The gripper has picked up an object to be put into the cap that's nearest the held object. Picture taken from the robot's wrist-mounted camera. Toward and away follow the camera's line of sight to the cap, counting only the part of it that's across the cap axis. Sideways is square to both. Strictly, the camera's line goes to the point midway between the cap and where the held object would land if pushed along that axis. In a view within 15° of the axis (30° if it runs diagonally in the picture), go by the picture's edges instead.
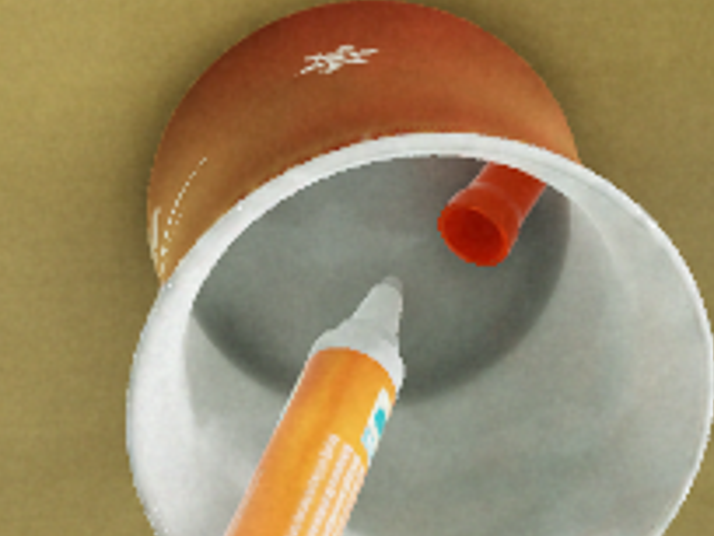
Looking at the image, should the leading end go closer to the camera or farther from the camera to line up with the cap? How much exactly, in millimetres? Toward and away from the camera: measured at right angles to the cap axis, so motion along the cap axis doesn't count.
Closer, 5.4 mm

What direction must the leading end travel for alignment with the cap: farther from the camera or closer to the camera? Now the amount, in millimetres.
Closer, 5.4 mm

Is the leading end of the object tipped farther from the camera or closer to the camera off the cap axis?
Farther

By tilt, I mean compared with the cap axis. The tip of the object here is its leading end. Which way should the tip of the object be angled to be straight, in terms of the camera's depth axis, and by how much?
Toward the camera, 12.1°

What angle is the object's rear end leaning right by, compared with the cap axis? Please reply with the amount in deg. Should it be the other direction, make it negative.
9.2

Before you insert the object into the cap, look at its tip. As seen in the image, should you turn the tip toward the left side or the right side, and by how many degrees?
The right side, 9.2 degrees
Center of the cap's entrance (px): (473, 234)
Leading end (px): (393, 281)
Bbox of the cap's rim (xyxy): [443, 208, 502, 261]
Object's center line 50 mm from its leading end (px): (315, 462)
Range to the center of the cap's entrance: 27.4 cm
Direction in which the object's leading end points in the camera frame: [0.20, -0.61, 0.76]
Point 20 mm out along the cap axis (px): (425, 299)
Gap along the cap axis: 16.8 mm
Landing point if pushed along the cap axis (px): (434, 228)
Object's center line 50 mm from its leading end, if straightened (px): (250, 466)
